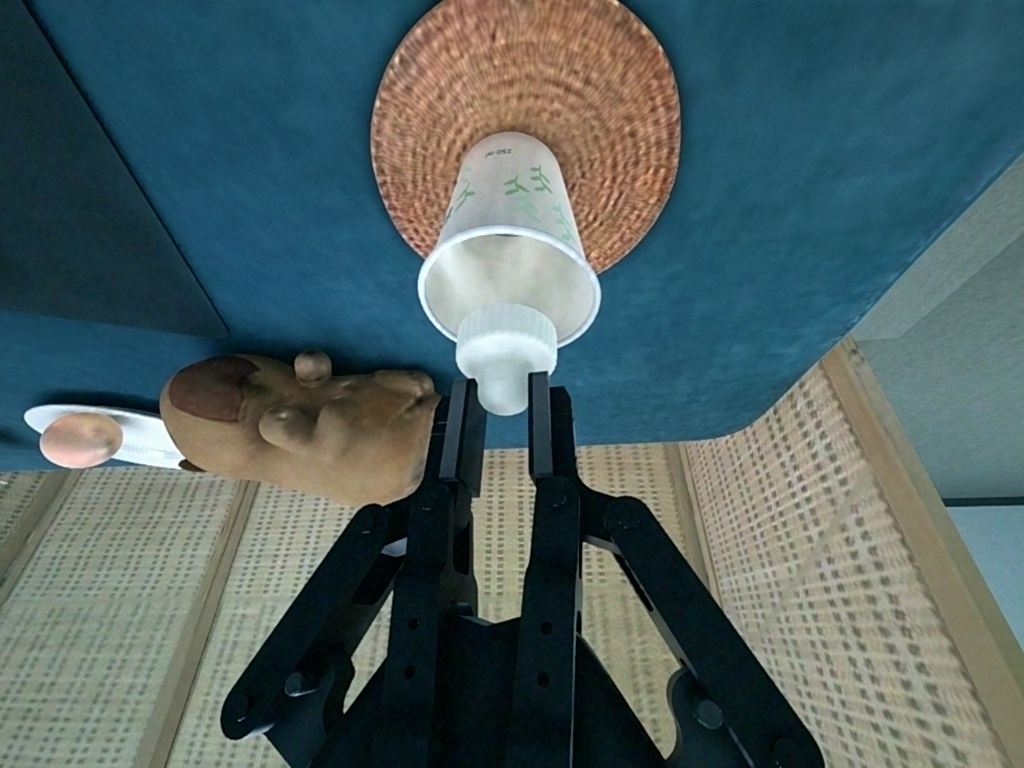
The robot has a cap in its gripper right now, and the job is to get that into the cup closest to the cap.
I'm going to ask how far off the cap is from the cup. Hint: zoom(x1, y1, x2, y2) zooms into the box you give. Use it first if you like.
zoom(390, 150, 690, 450)
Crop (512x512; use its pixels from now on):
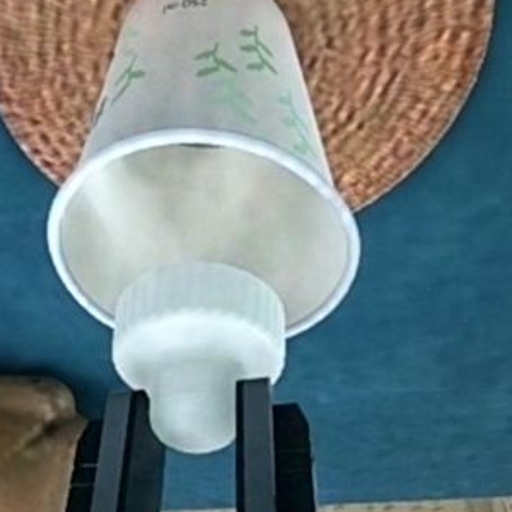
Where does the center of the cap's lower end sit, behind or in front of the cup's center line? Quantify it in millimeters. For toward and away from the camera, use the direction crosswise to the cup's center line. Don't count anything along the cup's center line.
3 mm behind
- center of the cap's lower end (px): (200, 319)
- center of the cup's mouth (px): (207, 264)
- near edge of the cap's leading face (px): (200, 259)
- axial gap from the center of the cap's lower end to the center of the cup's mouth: 14 mm
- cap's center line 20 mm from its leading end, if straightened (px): (199, 392)
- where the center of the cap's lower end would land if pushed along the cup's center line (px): (201, 272)
